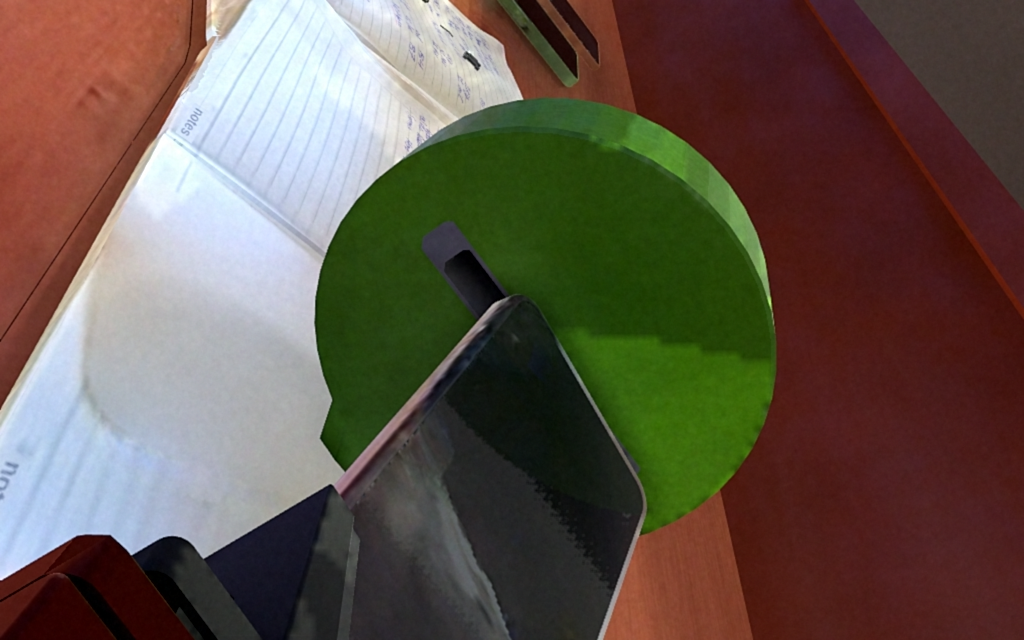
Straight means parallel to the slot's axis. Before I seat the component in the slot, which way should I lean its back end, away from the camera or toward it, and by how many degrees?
Toward the camera, by 3 degrees.

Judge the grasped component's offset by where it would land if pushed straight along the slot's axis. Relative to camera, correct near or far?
Near

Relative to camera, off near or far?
Far

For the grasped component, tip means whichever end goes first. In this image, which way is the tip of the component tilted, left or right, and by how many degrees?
Right, 7 degrees

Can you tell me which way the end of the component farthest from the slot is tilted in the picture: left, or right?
Left

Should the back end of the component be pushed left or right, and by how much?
Right, 7°

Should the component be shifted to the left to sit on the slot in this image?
Yes

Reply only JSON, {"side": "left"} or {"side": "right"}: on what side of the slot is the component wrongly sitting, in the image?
{"side": "right"}

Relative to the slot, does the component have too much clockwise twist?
Yes.

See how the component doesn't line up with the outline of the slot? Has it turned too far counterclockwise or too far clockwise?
clockwise
